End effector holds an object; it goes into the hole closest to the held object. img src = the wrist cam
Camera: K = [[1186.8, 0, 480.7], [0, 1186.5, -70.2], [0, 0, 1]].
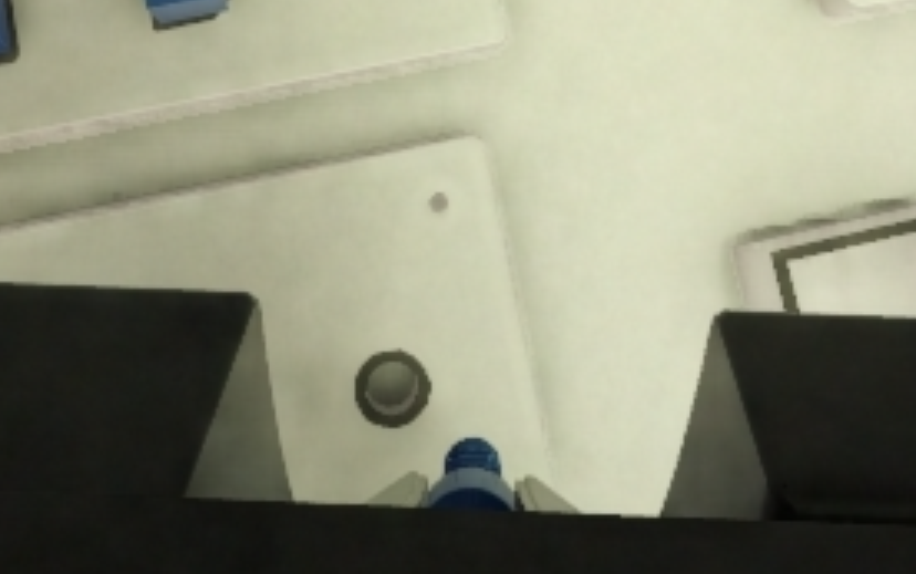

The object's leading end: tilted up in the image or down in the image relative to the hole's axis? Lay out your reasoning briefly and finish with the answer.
Leading end at (472, 465)
10 mm back along its center line: (471, 490)
If it were straight, that would be at (479, 481)
The difference has a component of 8.8 px down in the image
At about 7.83 px/mm, that's 8.8 / 7.83 = 1.1 mm
Its tail end leans asin(1.1 / 10) = 6° that way, so its leading end points up in the image
Final answer: up
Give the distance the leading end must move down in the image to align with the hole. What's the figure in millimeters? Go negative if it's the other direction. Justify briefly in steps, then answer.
Leading end at (472, 465), hole at (392, 388)
Gap along the axis ≈ 30.1 mm
Pushed straight in, it lands at (454, 427)
Its miss has a component of 39.4 px down in the image
Scale that way ≈ 6.23 px/mm
Offset = 39.4 / 6.23 = 6.3 mm
Final answer: -6.3
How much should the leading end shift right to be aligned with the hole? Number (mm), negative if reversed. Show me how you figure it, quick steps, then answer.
Leading end at (472, 465), hole at (392, 388)
Gap along the axis ≈ 30.1 mm
Pushed straight in, it lands at (454, 427)
Its miss has a component of 62.3 px right
Scale that way ≈ 5.85 px/mm
Offset = 62.3 / 5.85 = 10.6 mm
Final answer: -10.6
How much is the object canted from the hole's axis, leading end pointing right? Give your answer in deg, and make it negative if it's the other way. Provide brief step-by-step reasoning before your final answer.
Leading end at (472, 465)
10 mm back along its center line: (471, 490)
If it were straight, that would be at (479, 481)
The difference has a component of 8.2 px left
At about 7.22 px/mm, that's 8.2 / 7.22 = 1.1 mm
Its tail end leans asin(1.1 / 10) = 6° that way, so its leading end points right
Final answer: 6
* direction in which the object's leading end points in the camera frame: [0.00, 0.11, 0.99]
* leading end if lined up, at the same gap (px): (400, 420)
